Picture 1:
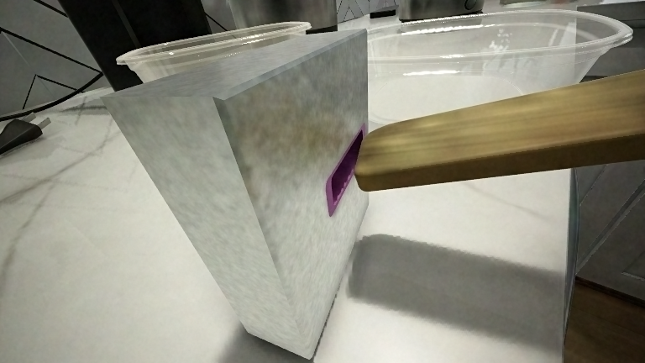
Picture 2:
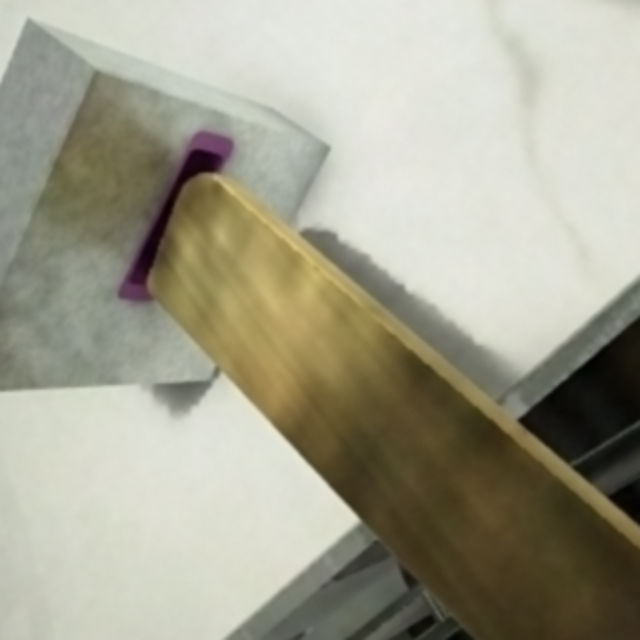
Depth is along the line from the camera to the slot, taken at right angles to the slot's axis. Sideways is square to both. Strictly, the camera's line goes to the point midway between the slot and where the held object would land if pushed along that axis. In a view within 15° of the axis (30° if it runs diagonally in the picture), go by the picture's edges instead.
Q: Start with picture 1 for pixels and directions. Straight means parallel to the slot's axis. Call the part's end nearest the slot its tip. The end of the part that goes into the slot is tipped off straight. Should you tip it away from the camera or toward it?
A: toward

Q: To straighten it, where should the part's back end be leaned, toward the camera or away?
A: It should be leaned away from the camera.

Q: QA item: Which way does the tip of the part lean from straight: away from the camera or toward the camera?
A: The tip leans 6.1° away from the camera.

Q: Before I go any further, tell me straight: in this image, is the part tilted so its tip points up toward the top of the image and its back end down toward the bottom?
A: No

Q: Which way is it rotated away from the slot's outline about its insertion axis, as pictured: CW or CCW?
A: CCW

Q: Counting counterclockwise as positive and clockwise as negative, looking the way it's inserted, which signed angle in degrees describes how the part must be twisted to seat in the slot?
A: -1.7°

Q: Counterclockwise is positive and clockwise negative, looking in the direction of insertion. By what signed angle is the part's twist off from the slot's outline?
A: +1.7°

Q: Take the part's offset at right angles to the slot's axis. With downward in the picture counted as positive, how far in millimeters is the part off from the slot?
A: -2.4 mm

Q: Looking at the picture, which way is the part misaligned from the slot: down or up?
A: Up

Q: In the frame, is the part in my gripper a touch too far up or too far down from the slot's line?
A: up
